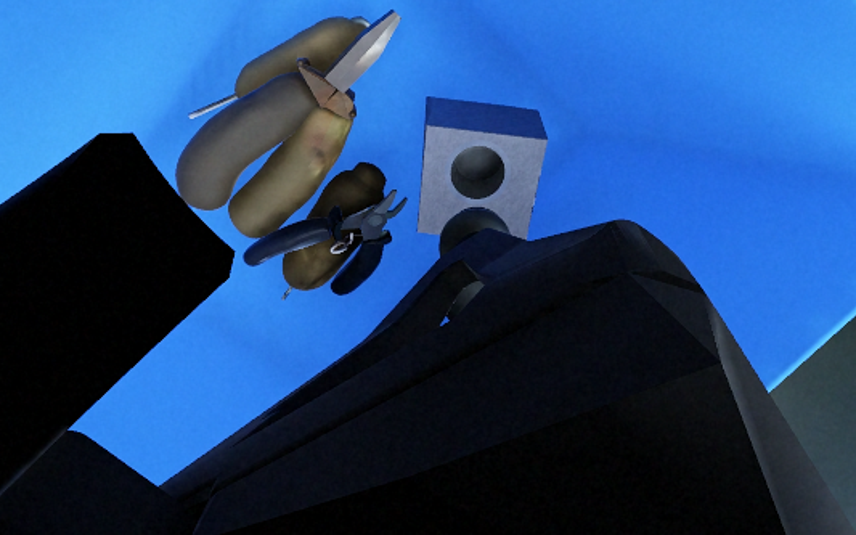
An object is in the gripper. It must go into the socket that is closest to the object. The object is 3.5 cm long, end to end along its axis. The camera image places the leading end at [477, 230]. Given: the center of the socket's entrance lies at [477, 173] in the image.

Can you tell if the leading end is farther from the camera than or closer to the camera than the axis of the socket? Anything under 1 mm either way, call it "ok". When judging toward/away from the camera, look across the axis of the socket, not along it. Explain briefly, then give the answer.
Leading end at [477, 230], socket at [477, 173]
Gap along the axis ≈ 64.3 mm
Pushed straight in, it lands at [481, 155]
Its miss has a component of 17.6 px closer to the camera
Scale that way ≈ 2.53 px/mm
Offset = 17.6 / 2.53 = 7.0 mm
Final answer: Closer
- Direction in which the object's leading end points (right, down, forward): [0.12, -0.50, 0.86]
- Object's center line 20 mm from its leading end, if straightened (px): [474, 267]
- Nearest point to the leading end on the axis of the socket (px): [471, 252]
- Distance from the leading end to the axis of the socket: 7.1 mm
